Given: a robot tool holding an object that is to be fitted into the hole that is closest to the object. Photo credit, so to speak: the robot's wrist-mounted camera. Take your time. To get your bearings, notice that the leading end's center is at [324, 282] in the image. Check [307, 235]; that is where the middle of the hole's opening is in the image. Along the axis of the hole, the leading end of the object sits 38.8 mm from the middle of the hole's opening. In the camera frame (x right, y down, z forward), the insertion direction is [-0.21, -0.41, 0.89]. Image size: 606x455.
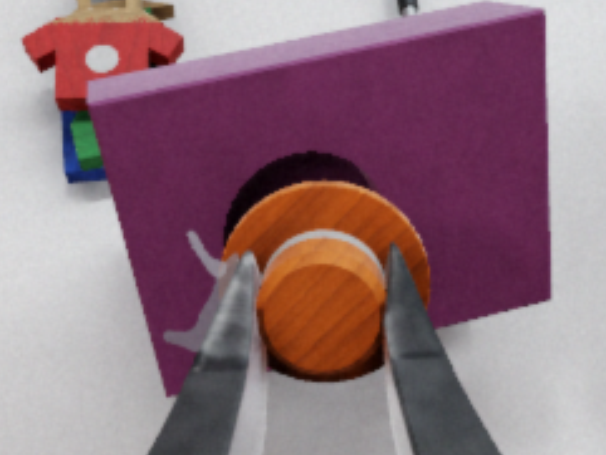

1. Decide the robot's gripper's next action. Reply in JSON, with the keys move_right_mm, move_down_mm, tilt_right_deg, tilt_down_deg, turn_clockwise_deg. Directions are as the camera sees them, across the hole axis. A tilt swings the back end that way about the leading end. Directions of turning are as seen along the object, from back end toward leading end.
{"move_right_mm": 6.4, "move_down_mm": 4.6, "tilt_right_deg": 16, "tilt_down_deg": 1, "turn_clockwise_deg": 0}
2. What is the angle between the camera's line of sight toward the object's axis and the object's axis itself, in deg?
20
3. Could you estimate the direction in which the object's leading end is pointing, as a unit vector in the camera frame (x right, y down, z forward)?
[0.06, -0.40, 0.92]
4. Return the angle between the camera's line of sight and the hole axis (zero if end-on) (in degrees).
23
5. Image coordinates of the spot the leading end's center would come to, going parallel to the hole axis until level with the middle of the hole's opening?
[278, 217]
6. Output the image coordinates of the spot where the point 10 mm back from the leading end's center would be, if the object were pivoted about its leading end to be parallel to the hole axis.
[339, 305]
